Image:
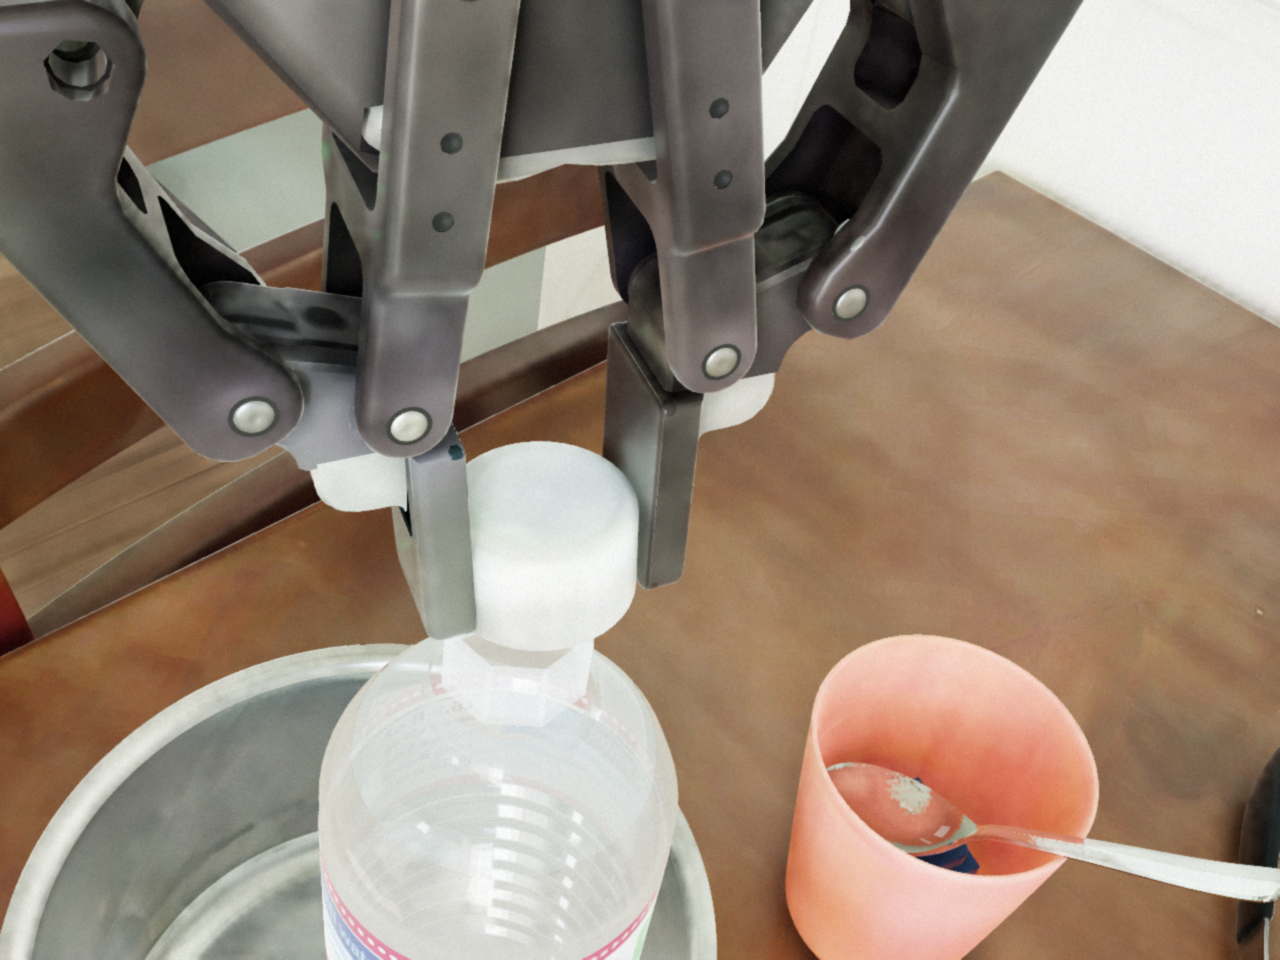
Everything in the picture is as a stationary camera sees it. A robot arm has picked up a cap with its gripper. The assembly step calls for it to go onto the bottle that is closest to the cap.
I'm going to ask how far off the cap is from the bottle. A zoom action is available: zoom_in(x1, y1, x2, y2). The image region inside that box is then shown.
zoom_in(370, 400, 700, 730)
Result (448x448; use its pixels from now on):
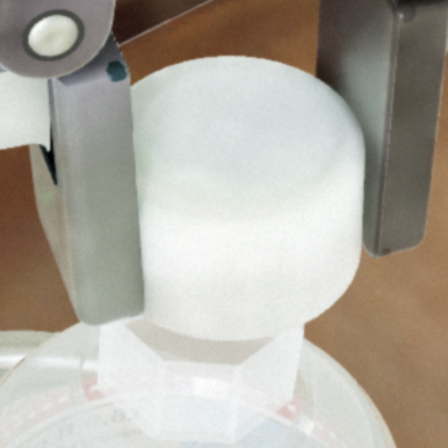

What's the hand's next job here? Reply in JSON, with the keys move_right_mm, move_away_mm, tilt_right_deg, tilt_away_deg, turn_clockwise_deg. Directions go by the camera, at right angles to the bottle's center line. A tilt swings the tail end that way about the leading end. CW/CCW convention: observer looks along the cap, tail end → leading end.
{"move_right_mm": -2.3, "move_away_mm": -3.9, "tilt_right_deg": 5, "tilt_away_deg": -3, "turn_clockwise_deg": 0}

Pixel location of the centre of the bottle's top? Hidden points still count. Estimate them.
(204, 293)

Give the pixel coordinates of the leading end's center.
(230, 244)

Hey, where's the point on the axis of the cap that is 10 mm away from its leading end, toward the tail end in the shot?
(231, 180)

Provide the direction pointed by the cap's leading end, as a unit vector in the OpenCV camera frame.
[-0.05, 0.76, 0.65]

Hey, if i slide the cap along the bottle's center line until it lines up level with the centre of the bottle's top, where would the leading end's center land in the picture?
(227, 270)

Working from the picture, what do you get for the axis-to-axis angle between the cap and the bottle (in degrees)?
5.5
